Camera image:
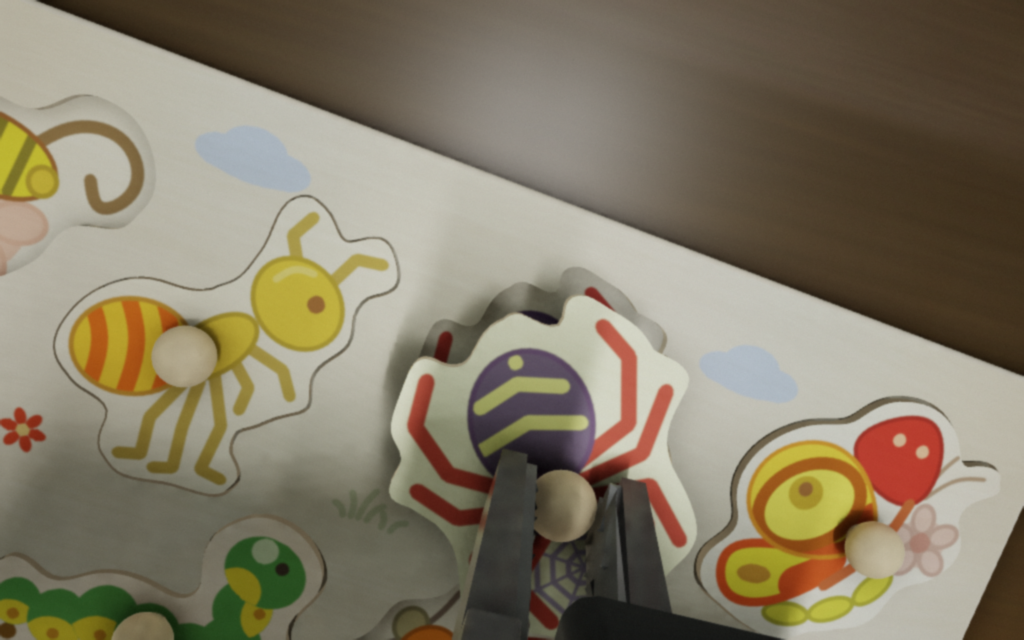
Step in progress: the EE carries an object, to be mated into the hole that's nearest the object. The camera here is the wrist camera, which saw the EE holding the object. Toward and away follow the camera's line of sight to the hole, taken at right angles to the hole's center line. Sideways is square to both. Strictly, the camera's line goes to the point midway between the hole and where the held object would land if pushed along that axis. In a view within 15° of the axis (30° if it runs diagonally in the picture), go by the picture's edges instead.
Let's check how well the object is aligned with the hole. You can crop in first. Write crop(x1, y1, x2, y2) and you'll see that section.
crop(240, 60, 820, 640)
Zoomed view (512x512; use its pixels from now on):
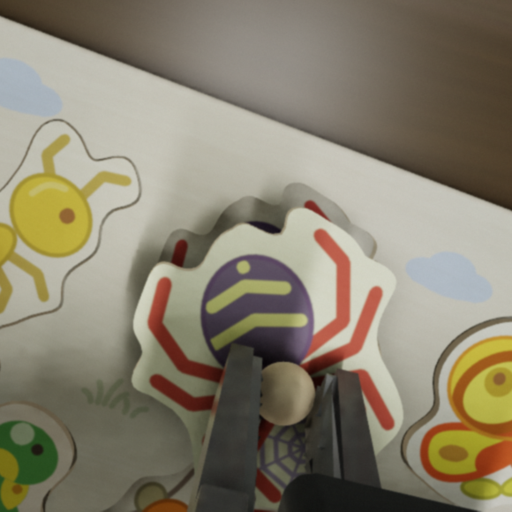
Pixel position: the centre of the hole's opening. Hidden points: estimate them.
[274, 314]
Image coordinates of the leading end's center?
[274, 358]
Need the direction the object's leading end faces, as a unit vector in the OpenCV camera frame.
[-0.06, -0.11, 0.99]
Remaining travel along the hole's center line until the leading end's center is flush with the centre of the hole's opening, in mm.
29.8 mm
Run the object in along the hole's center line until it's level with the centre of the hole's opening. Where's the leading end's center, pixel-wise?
[259, 320]
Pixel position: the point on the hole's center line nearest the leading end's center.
[292, 350]
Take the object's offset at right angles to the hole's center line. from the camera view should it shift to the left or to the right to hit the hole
to the right
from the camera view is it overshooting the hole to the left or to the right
to the left
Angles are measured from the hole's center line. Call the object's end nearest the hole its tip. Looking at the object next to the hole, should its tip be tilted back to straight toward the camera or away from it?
Its tip should be tilted back toward the camera.
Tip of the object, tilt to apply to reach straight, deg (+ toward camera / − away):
3°
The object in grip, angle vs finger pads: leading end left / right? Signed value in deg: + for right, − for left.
-1
